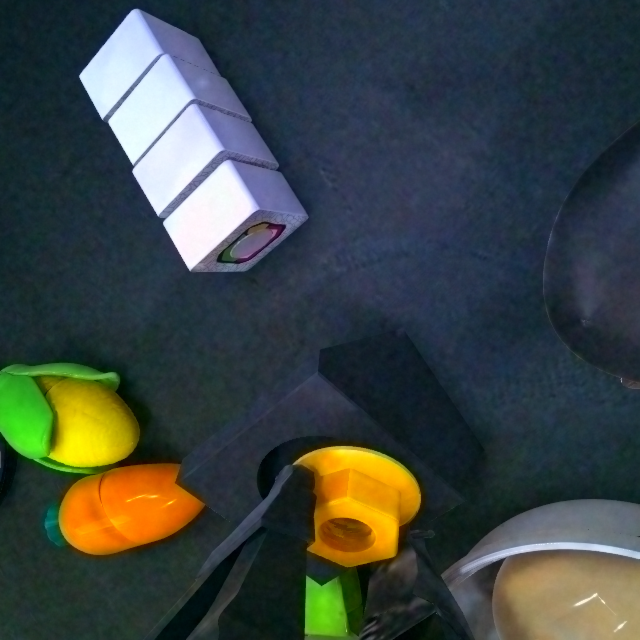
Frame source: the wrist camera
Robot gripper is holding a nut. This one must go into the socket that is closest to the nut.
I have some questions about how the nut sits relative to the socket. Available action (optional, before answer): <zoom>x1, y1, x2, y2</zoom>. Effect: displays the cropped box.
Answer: <zoom>90, 220, 480, 610</zoom>
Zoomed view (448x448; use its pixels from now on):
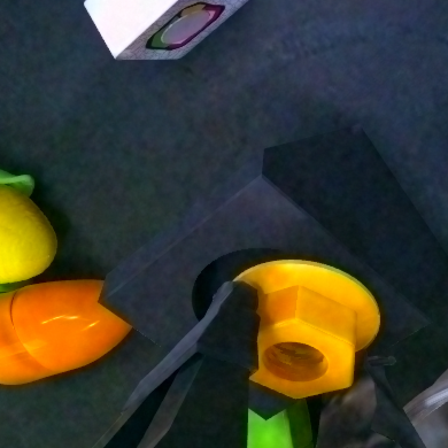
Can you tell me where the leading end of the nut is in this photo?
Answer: [300, 313]
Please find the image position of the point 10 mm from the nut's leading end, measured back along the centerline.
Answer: [296, 352]
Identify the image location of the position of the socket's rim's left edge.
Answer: [191, 299]
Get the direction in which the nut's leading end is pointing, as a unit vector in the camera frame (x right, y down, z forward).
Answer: [0.13, -0.59, 0.79]
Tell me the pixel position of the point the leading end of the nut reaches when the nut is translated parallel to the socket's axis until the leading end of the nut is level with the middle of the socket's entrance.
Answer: [301, 260]
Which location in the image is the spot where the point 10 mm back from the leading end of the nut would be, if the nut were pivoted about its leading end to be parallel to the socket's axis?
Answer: [300, 348]
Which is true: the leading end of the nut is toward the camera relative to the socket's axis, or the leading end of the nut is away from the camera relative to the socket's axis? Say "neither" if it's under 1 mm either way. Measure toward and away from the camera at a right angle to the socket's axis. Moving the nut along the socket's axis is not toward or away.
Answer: Toward
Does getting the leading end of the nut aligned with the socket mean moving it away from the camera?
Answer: Yes
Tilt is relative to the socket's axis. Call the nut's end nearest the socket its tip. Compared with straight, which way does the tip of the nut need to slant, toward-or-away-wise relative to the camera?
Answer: Away from the camera
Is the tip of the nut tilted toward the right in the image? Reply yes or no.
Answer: yes
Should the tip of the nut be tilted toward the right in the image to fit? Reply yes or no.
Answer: no
